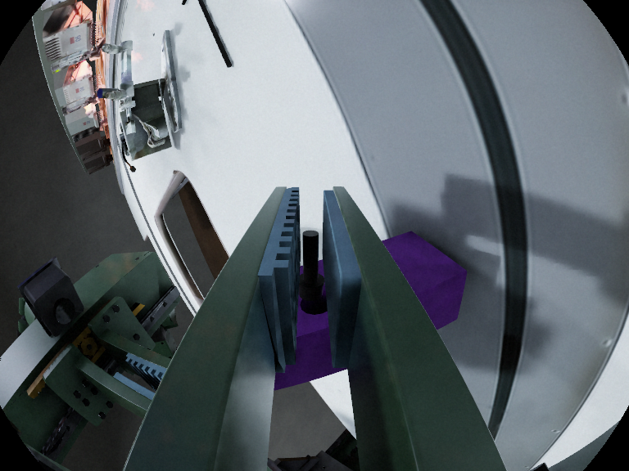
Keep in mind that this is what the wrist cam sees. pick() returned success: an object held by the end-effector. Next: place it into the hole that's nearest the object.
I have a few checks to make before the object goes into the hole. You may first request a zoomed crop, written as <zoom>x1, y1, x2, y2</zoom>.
<zoom>220, 210, 360, 350</zoom>
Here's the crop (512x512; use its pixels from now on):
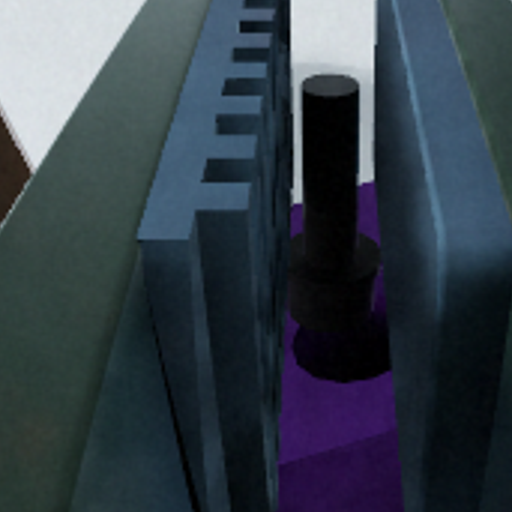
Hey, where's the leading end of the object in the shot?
[330, 306]
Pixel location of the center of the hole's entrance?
[356, 335]
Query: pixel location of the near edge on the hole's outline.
[368, 379]
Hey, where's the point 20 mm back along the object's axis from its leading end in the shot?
[330, 117]
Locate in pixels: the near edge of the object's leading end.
[337, 332]
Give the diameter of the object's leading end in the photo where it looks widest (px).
86 px
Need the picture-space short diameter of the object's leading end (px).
51 px
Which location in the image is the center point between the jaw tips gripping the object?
[328, 48]
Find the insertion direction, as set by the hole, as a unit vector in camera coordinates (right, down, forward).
[0.19, 0.88, 0.44]
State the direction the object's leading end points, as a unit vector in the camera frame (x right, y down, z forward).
[-0.01, 0.92, 0.40]
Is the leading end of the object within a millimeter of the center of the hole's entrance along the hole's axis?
No
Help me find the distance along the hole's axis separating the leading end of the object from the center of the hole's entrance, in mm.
4 mm
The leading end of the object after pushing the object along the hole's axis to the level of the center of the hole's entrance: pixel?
[339, 338]
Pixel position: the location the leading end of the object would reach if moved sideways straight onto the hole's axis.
[348, 303]
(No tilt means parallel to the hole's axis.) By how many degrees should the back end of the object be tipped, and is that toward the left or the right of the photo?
12°, toward the left.
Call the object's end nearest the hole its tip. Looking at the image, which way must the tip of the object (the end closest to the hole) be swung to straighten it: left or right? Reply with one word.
right
